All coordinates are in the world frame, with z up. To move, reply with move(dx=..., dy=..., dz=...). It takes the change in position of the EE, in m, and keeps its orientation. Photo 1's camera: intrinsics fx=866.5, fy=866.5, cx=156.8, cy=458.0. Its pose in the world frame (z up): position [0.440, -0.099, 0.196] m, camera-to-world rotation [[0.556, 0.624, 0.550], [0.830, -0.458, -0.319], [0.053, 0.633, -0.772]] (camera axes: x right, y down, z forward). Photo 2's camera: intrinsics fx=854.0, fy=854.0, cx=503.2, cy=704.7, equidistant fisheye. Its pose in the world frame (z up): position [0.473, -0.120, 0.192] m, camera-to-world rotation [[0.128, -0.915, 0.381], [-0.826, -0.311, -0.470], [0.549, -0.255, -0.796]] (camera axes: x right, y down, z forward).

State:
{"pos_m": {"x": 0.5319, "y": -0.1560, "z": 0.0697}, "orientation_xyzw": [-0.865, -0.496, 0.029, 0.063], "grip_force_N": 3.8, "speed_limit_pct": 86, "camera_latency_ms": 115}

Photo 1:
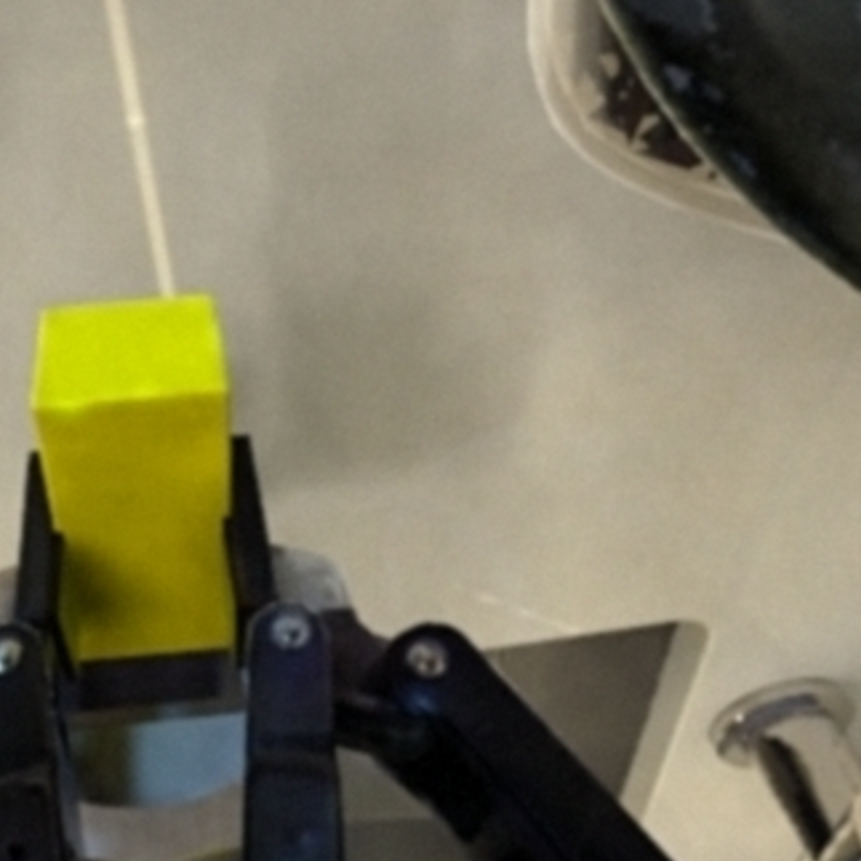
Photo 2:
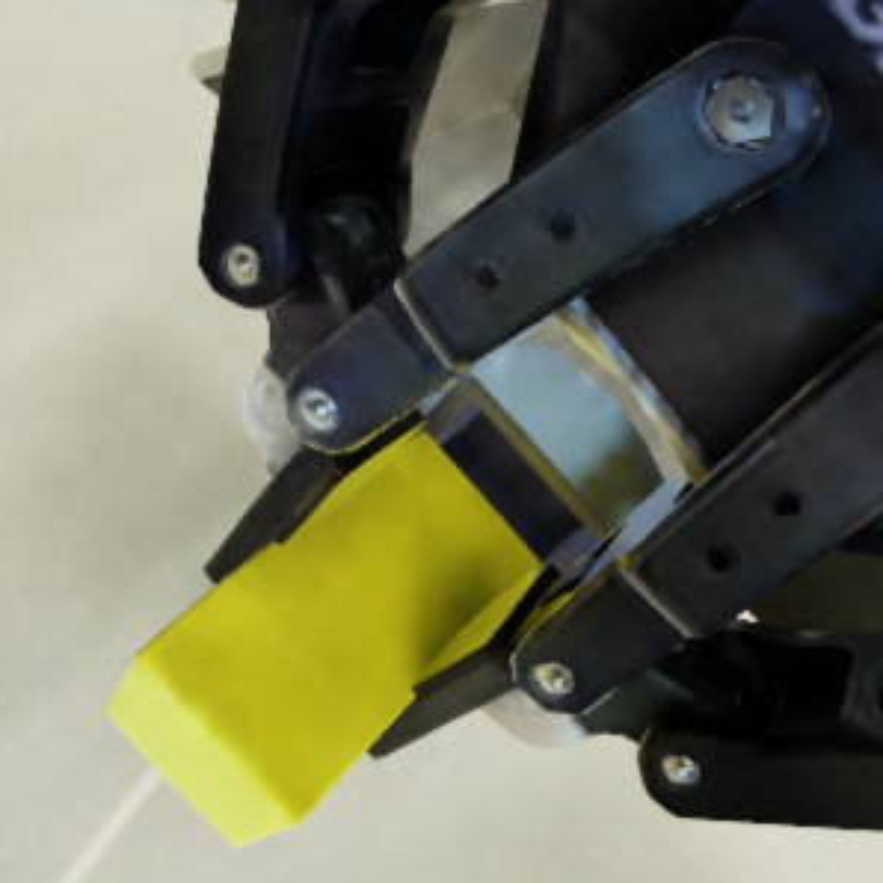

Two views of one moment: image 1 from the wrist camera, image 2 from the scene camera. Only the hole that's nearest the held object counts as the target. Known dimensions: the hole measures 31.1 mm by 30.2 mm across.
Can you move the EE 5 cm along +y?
move(dx=0.0000, dy=0.0500, dz=0.0000)
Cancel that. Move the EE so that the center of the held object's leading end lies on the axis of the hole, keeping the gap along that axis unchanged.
move(dx=-0.0014, dy=-0.0025, dz=0.0074)
